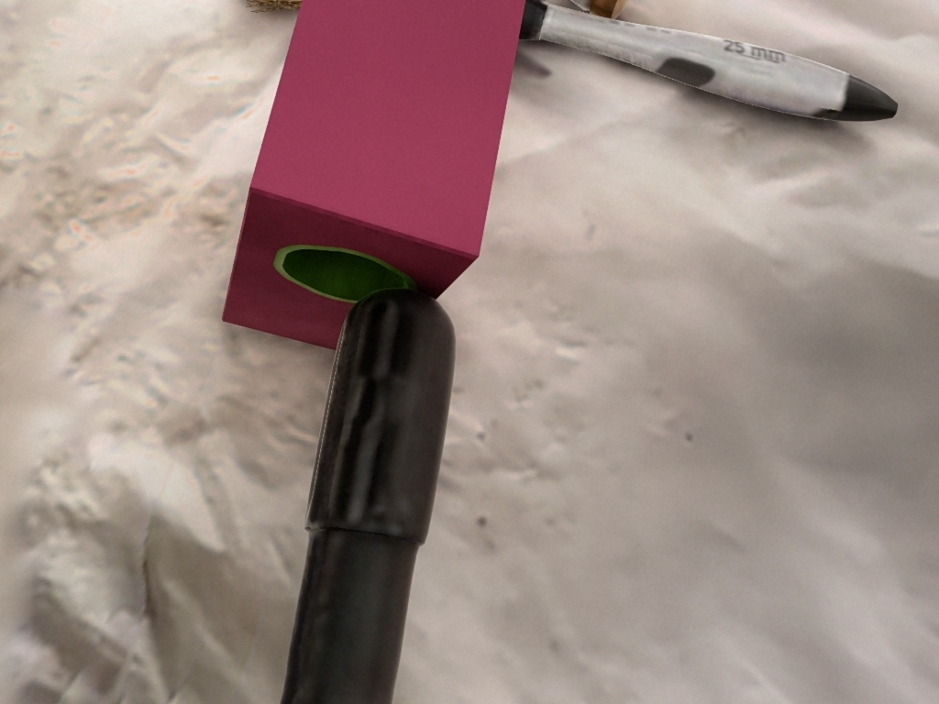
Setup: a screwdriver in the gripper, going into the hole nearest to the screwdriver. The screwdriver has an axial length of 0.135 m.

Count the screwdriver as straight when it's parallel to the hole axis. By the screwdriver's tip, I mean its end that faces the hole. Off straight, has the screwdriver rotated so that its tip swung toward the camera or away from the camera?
Away from the camera

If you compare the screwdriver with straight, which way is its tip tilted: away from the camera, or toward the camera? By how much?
Away from the camera, 2 degrees

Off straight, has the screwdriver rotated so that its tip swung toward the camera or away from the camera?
Away from the camera

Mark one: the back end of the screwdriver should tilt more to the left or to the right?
left

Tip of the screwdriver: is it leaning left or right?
Left.

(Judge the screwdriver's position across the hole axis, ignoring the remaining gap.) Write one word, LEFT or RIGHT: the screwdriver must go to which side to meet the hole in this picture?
LEFT

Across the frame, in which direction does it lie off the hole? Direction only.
right

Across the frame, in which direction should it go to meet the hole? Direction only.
left
